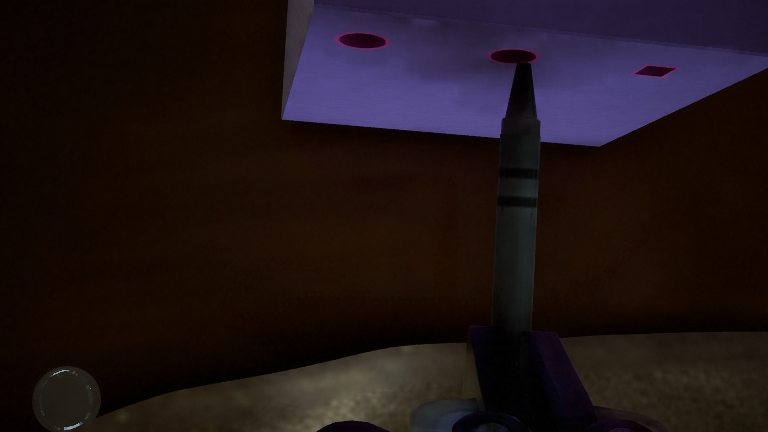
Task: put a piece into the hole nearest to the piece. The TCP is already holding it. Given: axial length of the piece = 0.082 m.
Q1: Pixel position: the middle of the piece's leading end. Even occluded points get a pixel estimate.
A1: (524, 61)
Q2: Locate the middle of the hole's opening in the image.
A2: (513, 56)
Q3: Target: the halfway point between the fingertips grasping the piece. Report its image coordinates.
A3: (507, 376)
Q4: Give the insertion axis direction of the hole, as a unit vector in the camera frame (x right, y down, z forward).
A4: [0.04, -0.99, 0.13]
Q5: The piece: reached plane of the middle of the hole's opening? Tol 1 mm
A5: yes
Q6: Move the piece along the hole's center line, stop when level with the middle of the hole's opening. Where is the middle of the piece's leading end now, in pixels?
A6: (524, 58)
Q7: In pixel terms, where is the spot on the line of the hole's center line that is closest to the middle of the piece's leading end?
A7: (513, 59)
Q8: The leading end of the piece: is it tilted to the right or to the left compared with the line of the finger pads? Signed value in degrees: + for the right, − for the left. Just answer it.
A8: 1
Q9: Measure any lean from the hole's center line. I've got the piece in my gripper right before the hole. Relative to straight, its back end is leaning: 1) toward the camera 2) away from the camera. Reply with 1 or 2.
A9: 2
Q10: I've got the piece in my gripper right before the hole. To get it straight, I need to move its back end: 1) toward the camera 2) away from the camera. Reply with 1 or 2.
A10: 1
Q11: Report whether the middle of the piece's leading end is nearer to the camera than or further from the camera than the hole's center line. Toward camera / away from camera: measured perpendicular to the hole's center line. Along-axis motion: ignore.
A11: further
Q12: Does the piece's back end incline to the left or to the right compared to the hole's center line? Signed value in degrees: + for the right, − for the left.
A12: -2
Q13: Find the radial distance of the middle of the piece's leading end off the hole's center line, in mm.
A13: 2.4
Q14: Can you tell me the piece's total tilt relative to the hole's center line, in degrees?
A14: 5
